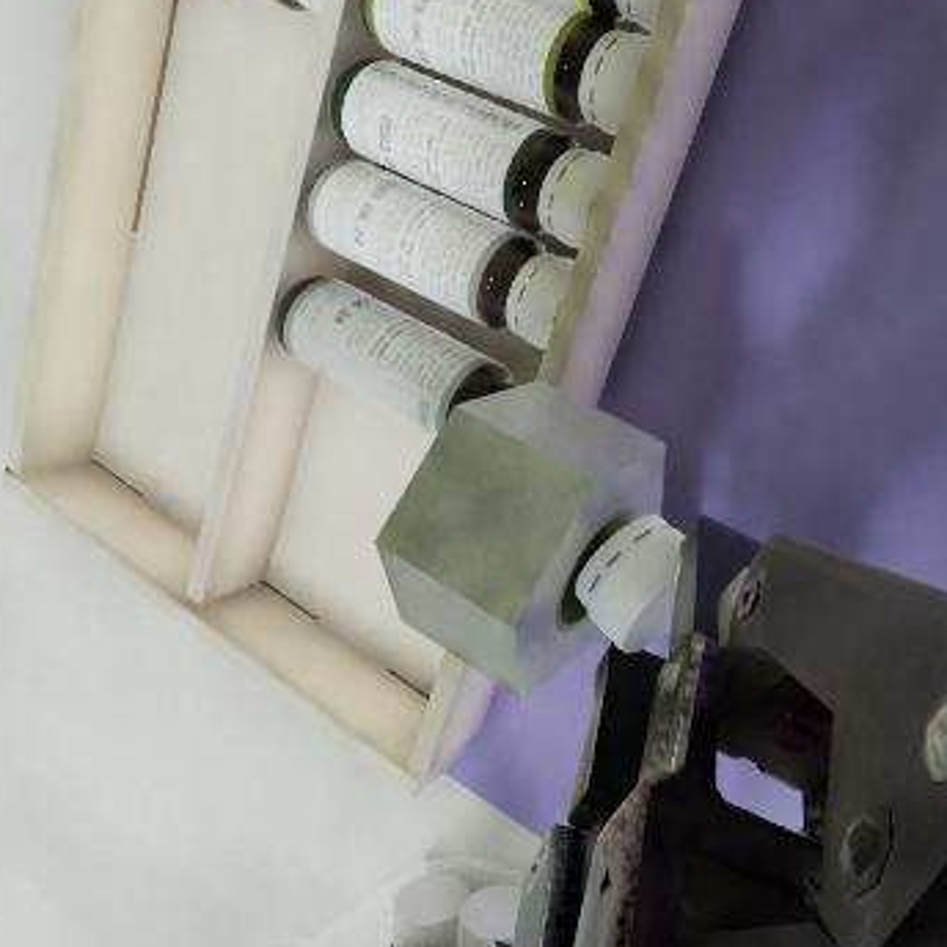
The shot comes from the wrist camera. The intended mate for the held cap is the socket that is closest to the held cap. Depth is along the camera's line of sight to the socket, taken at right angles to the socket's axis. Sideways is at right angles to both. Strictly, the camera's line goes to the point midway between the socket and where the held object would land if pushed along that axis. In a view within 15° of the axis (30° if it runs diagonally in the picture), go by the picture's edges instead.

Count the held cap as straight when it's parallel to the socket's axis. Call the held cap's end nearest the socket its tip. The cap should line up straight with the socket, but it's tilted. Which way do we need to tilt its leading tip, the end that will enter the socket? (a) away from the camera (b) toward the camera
b

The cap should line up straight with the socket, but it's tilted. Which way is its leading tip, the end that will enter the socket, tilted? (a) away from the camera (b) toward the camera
a

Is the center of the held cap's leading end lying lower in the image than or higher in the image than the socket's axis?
higher

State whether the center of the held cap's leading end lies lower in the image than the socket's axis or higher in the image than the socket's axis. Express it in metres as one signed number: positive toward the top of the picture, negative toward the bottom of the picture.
+0.0040

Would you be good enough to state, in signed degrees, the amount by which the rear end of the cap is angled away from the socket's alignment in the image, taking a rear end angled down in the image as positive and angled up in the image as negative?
+16°

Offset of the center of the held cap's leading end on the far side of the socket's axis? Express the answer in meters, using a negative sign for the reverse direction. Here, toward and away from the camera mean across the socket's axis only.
-0.0038

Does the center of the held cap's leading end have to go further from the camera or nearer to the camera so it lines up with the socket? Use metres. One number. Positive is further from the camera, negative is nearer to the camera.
+0.0038

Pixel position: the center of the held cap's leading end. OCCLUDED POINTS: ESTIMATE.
x=619, y=557

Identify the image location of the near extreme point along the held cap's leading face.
x=601, y=544

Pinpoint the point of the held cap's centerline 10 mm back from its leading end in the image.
x=656, y=596

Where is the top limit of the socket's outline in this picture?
x=627, y=516

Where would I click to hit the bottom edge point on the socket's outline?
x=565, y=625

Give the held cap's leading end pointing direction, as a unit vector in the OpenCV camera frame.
[-0.66, -0.61, 0.43]

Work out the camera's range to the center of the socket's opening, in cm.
17.6 cm

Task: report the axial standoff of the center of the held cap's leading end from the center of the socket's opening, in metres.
0.0038 m

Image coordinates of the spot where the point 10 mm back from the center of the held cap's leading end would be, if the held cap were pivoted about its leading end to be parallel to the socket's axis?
x=666, y=584

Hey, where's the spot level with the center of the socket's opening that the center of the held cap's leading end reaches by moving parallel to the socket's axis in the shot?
x=602, y=547

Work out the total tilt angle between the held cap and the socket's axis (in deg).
16°
